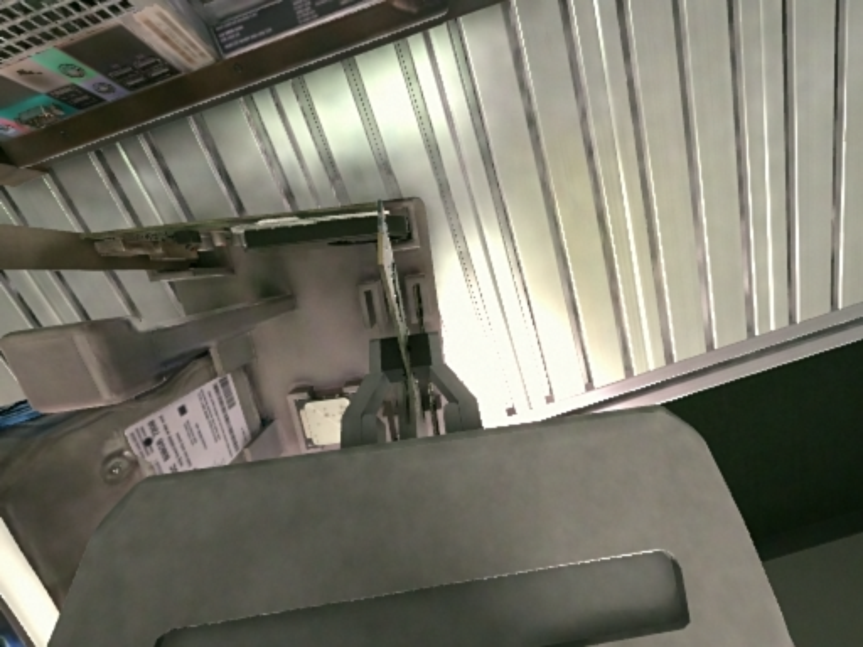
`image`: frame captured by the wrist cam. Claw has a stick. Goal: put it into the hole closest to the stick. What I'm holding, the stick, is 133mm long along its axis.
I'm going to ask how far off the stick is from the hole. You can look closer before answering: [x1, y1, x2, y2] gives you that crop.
[260, 230, 480, 450]
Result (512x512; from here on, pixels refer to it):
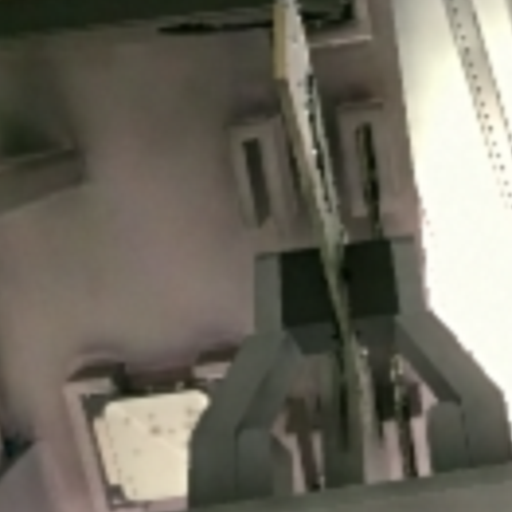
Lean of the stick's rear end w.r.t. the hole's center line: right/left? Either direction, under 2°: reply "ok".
ok
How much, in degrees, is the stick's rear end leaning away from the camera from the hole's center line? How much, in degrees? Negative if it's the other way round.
-7
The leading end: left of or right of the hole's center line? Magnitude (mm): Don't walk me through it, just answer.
right, 8.8 mm
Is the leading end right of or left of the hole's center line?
right
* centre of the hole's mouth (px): [339, 399]
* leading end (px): [365, 382]
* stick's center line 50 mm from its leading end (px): [348, 305]
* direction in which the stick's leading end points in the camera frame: [0.04, 0.57, 0.82]
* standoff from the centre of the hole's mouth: 5.2 mm
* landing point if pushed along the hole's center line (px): [367, 390]
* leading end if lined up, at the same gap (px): [337, 391]
